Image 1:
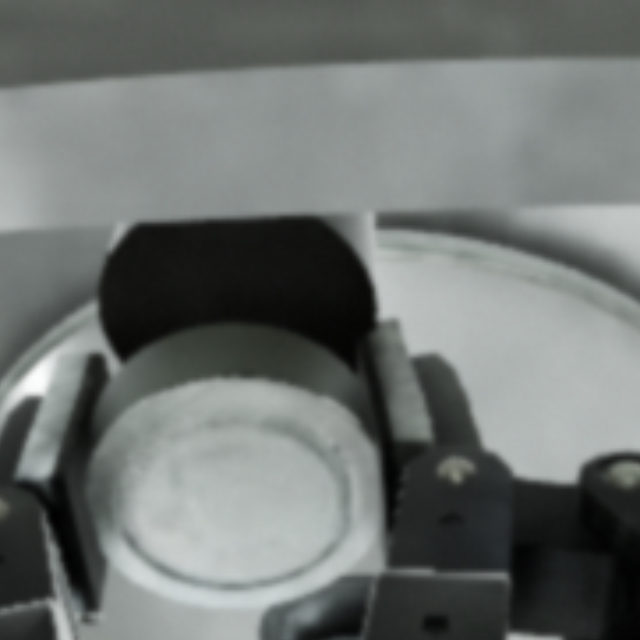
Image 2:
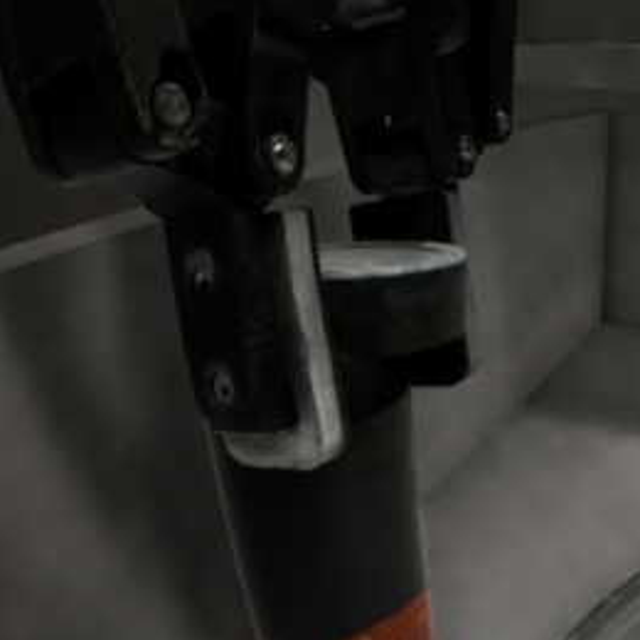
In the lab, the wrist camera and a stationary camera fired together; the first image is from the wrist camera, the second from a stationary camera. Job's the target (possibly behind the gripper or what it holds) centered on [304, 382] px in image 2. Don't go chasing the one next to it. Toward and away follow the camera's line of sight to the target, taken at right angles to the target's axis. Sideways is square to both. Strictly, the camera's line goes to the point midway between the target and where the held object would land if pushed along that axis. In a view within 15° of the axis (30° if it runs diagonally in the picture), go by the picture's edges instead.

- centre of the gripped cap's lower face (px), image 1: [233, 444]
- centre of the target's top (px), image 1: [236, 316]
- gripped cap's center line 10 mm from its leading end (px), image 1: [235, 492]
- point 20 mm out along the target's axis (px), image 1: [222, 410]
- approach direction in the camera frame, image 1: [0.03, -0.61, 0.79]
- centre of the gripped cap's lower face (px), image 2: [352, 330]
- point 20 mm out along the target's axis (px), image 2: [294, 278]
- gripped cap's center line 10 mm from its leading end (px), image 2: [349, 271]
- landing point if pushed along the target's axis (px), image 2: [358, 397]
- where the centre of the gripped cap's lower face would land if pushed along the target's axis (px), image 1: [240, 386]
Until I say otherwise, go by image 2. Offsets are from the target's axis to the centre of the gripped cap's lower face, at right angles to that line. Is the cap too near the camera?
Yes
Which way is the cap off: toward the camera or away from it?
Toward the camera, 8.9 mm.
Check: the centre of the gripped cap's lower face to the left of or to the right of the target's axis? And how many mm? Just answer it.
9.6 mm right
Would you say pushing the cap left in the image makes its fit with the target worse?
No
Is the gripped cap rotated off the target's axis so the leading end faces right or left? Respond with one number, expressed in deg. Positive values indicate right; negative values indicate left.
-1
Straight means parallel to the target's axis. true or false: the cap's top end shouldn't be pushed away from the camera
true
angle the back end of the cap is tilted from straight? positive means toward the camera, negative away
-8°
